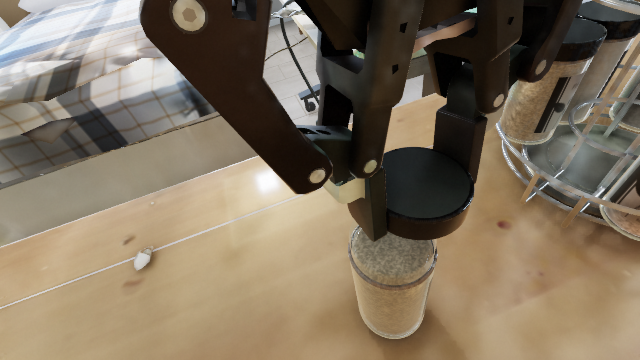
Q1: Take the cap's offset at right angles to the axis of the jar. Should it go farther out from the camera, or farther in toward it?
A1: Farther in toward the camera, 11.5 mm.
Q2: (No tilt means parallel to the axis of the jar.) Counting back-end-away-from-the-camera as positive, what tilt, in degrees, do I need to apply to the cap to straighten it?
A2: -2 degrees
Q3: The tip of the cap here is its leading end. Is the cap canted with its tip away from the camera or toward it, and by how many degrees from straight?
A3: Tip toward the camera, 2°
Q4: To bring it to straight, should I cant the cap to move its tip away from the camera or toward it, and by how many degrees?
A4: Tip away from the camera, 2°
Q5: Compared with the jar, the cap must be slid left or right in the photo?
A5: Left
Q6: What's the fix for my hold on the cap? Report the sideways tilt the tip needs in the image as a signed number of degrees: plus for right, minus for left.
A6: 2°
